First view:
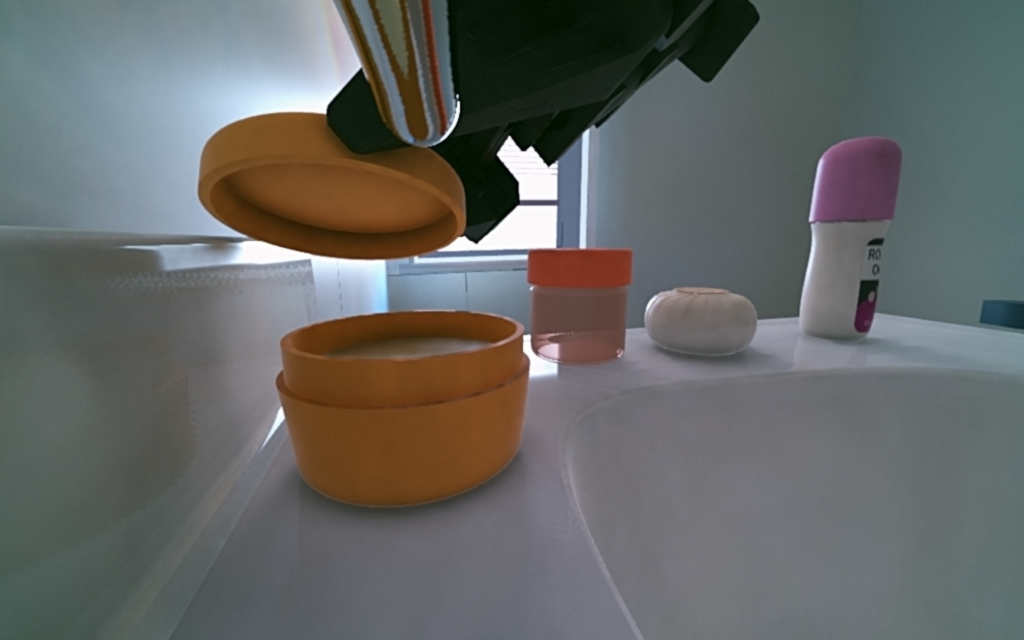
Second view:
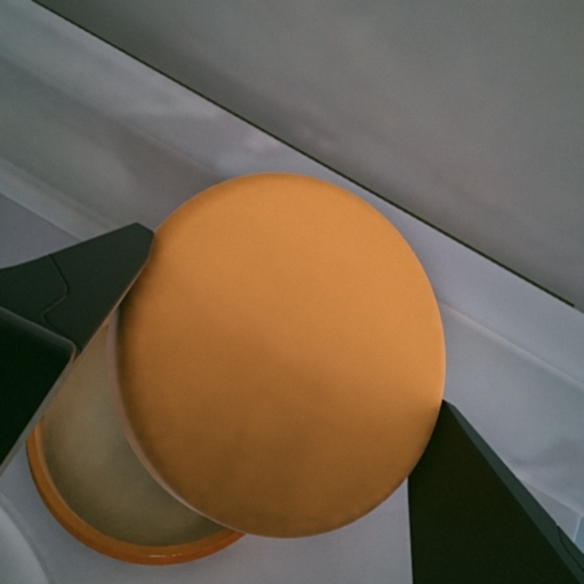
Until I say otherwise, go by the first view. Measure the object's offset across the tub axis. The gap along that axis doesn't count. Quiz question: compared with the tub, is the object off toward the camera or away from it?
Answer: Away from it
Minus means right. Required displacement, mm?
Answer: -16.1 mm
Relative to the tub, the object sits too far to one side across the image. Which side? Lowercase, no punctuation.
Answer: left
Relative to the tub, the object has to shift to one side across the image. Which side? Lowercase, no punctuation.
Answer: right
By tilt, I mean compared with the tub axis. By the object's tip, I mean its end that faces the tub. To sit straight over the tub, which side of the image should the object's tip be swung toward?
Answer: Right
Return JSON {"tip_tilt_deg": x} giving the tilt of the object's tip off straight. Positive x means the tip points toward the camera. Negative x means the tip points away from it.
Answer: {"tip_tilt_deg": 20}
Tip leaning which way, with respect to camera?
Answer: Toward the camera.
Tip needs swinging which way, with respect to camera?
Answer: Away from the camera.
